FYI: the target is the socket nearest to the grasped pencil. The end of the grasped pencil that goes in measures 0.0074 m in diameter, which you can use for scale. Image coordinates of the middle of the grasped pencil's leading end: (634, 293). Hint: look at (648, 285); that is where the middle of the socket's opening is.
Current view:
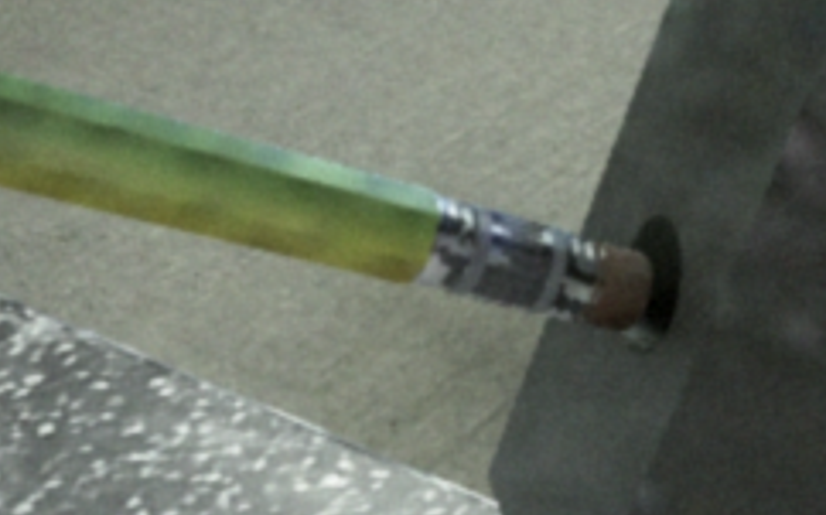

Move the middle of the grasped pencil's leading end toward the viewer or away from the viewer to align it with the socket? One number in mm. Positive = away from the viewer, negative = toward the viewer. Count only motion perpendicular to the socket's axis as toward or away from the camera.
1
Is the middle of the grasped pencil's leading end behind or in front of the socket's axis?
in front
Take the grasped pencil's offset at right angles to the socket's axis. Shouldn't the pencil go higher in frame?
Yes
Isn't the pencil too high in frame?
No
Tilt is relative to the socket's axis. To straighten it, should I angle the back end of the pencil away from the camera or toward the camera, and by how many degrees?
Away from the camera, 3 degrees
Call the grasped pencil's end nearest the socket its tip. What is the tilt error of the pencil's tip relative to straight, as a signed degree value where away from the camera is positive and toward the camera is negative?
+3°
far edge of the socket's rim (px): (620, 281)
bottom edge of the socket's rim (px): (636, 356)
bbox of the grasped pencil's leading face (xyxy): [613, 254, 655, 332]
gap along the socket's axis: 2 mm
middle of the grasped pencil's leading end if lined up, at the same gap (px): (628, 282)
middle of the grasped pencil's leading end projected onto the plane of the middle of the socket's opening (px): (654, 296)
